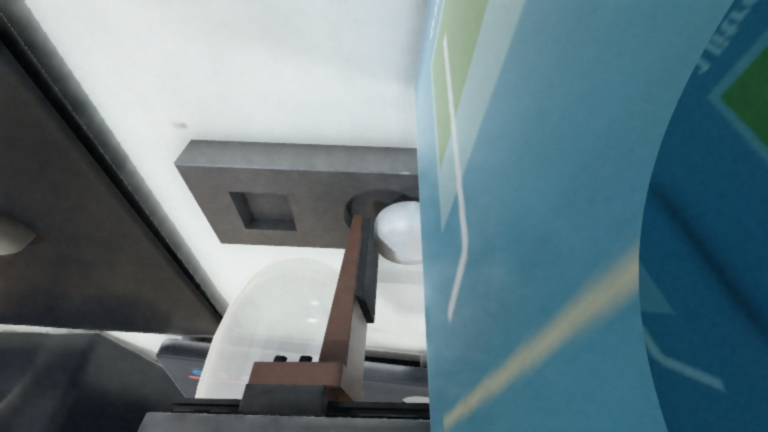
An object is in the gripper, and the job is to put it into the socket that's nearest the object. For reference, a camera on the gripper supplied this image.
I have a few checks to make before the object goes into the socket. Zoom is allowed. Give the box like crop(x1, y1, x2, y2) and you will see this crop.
crop(320, 70, 550, 300)
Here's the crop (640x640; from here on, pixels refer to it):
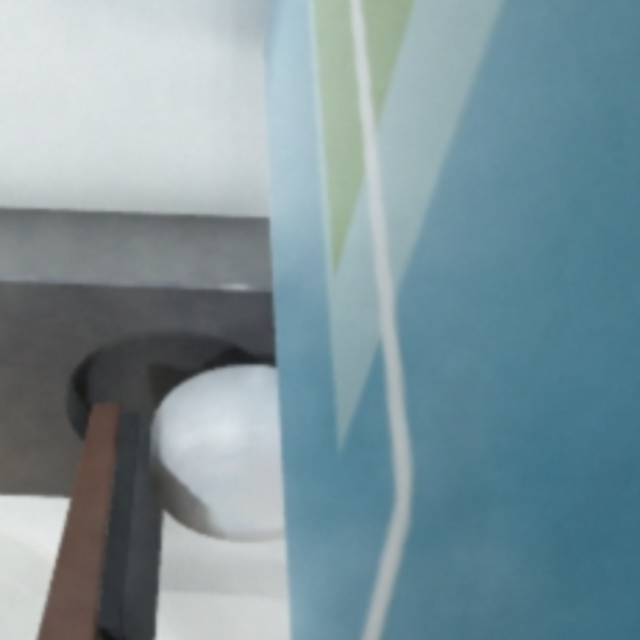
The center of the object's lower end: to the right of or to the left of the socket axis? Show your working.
Leading end at (248, 431), socket at (174, 410)
Gap along the axis ≈ 5.0 mm
Pushed straight in, it lands at (248, 408)
Its miss has a component of 74.3 px right
Scale that way ≈ 5.96 px/mm
Offset = 74.3 / 5.96 = 12.5 mm
So: right
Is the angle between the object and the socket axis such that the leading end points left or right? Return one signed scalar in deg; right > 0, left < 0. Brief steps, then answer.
Leading end at (248, 431)
10 mm back along its center line: (249, 480)
If it were straight, that would be at (249, 480)
The difference has a component of 0.5 px left
At about 6.42 px/mm, that's 0.5 / 6.42 = 0.1 mm
Its tail end leans asin(0.1 / 10) = 1° that way, so its leading end points right
So: 1
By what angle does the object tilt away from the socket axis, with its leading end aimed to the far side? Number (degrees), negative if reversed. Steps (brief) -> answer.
If it were straight, the object would be seen about 50° from end-on
It's seen about 50° from end-on
Its tail end leans 50 - 50 = 0°
So: 0
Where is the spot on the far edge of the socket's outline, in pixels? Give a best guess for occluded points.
(175, 477)
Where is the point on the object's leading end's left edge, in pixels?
(151, 428)
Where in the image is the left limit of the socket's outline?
(65, 407)
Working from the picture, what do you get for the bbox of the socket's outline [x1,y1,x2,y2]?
[65, 330, 284, 477]
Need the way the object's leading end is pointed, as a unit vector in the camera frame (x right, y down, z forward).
[0.05, -0.74, 0.67]
